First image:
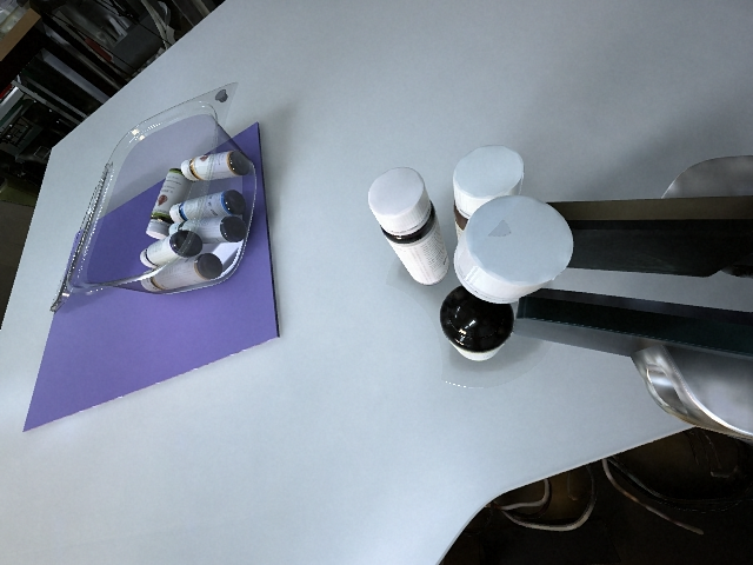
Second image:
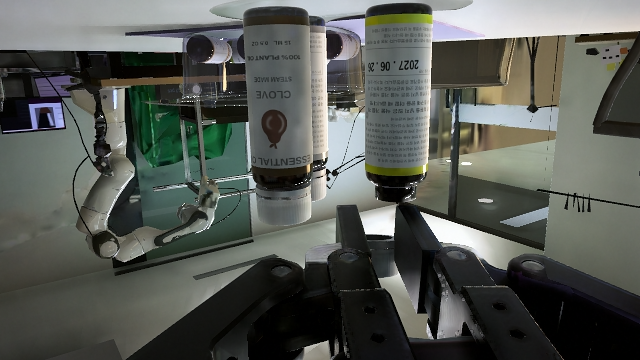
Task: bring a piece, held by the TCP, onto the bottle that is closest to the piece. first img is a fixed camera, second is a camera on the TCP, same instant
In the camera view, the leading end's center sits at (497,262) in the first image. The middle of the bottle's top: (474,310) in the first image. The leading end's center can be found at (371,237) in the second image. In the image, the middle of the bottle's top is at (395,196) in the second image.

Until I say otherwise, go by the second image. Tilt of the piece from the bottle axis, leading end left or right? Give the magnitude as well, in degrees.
0°

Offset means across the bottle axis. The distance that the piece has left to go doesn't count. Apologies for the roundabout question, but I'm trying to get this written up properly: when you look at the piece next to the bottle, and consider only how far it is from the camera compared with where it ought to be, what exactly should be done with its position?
Move it farther from the camera

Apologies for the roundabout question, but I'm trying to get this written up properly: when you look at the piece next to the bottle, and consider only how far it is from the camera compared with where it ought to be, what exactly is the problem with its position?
It's too close to the camera

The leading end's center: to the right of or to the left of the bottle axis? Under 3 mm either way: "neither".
left

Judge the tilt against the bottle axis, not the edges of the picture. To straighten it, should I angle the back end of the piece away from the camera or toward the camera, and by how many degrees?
Away from the camera, 13 degrees

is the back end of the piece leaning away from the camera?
no
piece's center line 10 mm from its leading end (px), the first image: (511,245)
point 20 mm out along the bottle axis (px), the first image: (473,291)
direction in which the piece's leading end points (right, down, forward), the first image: [0.12, 0.30, 0.95]
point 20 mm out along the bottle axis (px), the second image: (394,244)
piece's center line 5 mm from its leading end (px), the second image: (371,250)
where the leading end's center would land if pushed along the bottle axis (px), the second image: (371,200)
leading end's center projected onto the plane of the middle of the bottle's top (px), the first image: (494,280)

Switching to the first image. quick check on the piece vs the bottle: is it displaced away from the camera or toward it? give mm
away from the camera, 9.6 mm

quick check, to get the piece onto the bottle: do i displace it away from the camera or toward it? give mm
toward the camera, 9.6 mm
